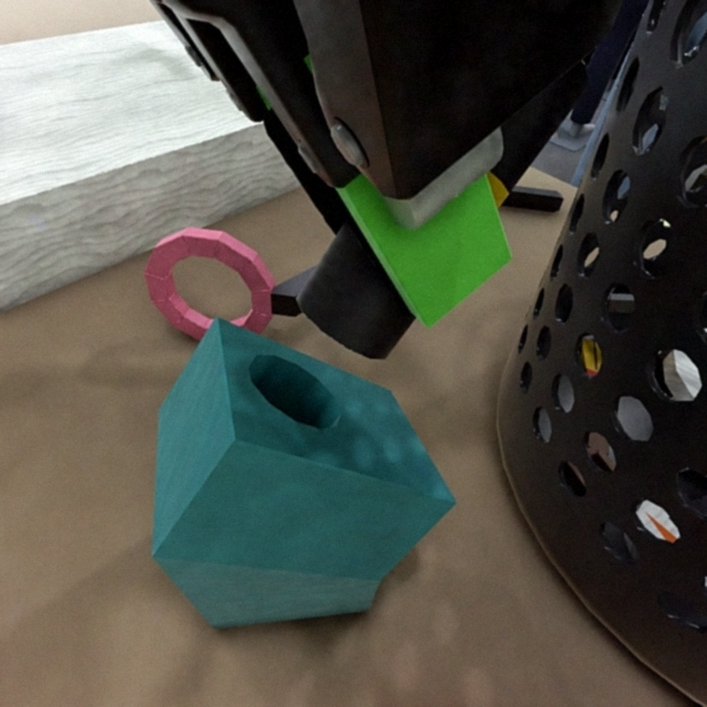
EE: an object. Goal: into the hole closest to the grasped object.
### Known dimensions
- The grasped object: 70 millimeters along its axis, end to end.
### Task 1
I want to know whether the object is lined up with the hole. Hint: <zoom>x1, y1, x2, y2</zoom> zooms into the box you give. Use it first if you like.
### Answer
<zoom>140, 270, 420, 550</zoom>
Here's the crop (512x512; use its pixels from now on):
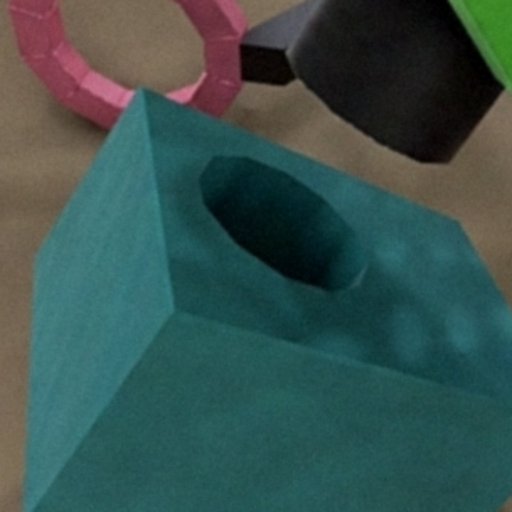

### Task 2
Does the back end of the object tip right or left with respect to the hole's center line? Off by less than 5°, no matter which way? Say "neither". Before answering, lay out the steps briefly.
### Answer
Leading end at (370, 104)
10 mm back along its center line: (411, 44)
If it were straight, that would be at (413, 45)
The difference has a component of 1.8 px left
At about 7.59 px/mm, that's 1.8 / 7.59 = 0.2 mm
Its back end leans asin(0.2 / 10) = 1° that way, so its leading end points right
Answer: neither

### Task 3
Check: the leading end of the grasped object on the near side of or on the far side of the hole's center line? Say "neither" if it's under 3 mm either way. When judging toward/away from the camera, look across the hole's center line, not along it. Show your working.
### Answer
Leading end at (370, 104), hole at (285, 219)
Gap along the axis ≈ 19.3 mm
Pushed straight in, it lands at (294, 208)
Its miss has a component of 13.4 px to the far side
Scale that way ≈ 3.12 px/mm
Offset = 13.4 / 3.12 = 4.3 mm
Answer: far side

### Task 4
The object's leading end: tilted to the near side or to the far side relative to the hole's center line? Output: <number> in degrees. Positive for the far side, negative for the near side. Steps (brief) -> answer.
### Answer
Leading end at (370, 104)
10 mm back along its center line: (411, 44)
If it were straight, that would be at (413, 45)
The difference has a component of 0.2 px to the far side
At about 1.53 px/mm, that's 0.2 / 1.53 = 0.1 mm
Its back end leans asin(0.1 / 10) = 1° that way, so its leading end points to the near side
Answer: -1

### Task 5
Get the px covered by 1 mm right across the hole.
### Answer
7.3

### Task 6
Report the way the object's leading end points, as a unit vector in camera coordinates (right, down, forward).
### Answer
[-0.56, 0.77, 0.30]

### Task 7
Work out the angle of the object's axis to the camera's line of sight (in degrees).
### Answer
74
